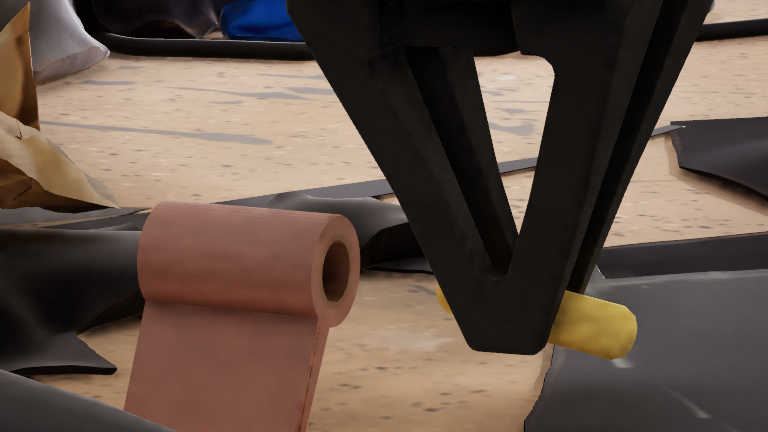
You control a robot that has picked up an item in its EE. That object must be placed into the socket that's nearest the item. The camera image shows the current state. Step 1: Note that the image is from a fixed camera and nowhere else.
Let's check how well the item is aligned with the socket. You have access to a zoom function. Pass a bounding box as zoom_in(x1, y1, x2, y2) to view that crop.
zoom_in(240, 12, 660, 432)
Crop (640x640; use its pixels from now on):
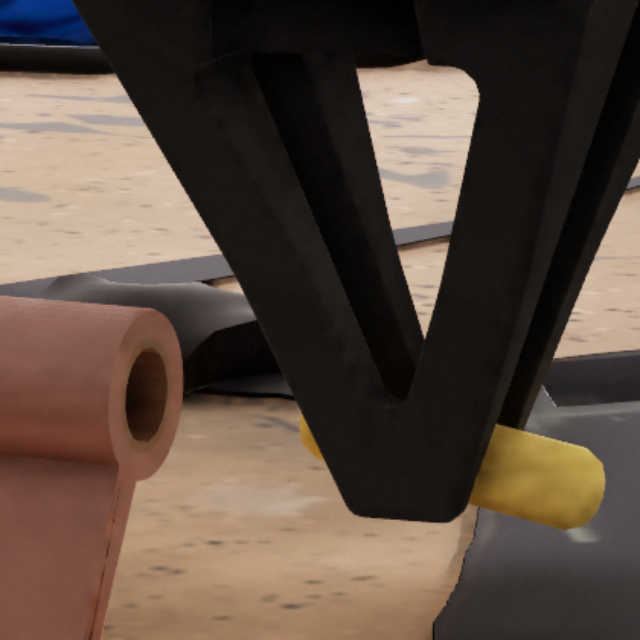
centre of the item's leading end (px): [307, 416]
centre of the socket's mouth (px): [146, 395]
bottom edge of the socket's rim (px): [142, 443]
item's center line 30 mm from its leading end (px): [528, 476]
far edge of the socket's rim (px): [167, 397]
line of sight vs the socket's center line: 65 deg
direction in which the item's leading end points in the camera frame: [-0.90, -0.24, 0.38]
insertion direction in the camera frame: [-0.91, -0.08, 0.42]
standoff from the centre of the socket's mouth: 21.2 mm
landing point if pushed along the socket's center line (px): [155, 402]
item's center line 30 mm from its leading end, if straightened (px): [531, 437]
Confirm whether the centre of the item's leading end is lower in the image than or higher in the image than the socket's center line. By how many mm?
lower, 0.7 mm
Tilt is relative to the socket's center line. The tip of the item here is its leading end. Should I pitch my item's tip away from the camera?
Yes.
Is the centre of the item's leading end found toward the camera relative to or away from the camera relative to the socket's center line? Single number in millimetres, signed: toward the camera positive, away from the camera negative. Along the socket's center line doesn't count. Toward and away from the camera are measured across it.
-2.7
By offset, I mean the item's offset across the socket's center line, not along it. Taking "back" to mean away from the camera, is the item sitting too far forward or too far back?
too far back
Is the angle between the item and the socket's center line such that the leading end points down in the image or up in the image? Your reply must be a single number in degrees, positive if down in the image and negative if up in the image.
-9
